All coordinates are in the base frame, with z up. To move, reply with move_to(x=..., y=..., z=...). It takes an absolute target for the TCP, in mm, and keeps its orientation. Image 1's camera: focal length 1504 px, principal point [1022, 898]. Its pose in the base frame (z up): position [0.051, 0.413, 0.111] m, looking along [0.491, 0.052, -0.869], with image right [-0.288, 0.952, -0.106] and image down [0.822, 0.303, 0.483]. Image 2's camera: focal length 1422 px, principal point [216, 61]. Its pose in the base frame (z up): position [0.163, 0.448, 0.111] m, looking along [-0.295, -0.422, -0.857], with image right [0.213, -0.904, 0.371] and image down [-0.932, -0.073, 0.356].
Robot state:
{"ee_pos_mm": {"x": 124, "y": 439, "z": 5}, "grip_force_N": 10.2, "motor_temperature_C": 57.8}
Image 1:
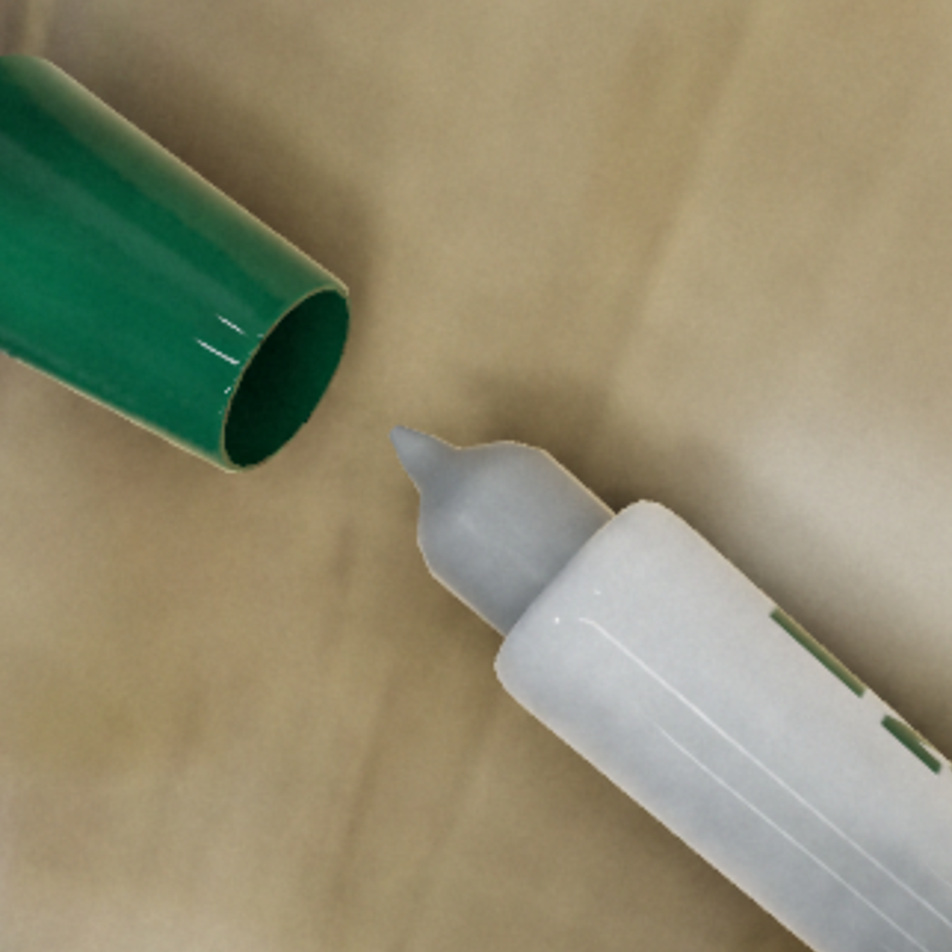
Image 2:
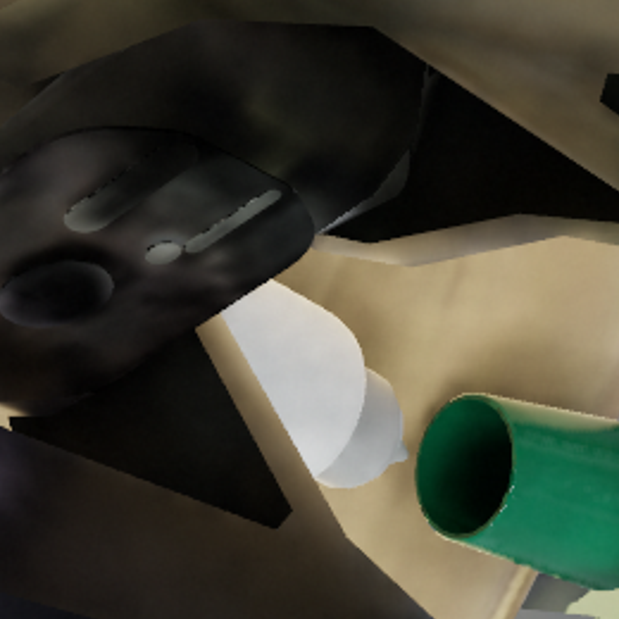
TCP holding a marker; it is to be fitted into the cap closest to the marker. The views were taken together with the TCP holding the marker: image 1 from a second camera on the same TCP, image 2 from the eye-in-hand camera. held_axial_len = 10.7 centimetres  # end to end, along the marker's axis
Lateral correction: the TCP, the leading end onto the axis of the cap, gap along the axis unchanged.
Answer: move_to(x=125, y=439, z=5)
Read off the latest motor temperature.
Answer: 57.8 C
